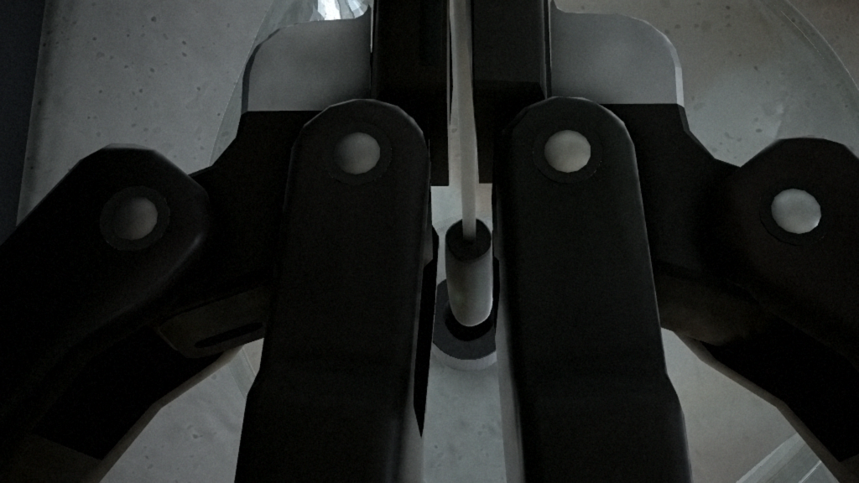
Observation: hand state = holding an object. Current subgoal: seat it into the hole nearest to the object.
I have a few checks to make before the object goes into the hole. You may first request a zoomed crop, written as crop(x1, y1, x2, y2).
crop(400, 250, 520, 370)
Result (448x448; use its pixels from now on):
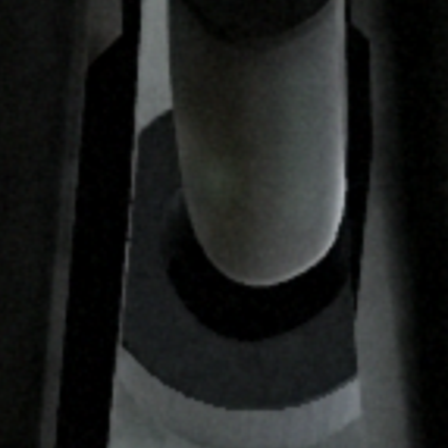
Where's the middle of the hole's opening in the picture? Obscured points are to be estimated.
[255, 245]
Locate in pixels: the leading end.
[264, 215]
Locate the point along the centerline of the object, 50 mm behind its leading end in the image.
[261, 67]
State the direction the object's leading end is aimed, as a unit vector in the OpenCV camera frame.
[0.04, 0.27, 0.96]
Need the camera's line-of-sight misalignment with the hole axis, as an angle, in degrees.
11°
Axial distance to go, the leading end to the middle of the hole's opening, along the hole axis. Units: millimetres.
Can't tell exactly from nearly end-on: about 7 to 41 mm. A side view would help.
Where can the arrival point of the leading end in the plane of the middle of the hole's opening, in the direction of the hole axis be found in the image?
[261, 276]
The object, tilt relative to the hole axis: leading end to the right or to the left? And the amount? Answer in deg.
right, 1°
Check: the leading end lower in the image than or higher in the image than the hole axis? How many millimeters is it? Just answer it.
lower, 3 mm
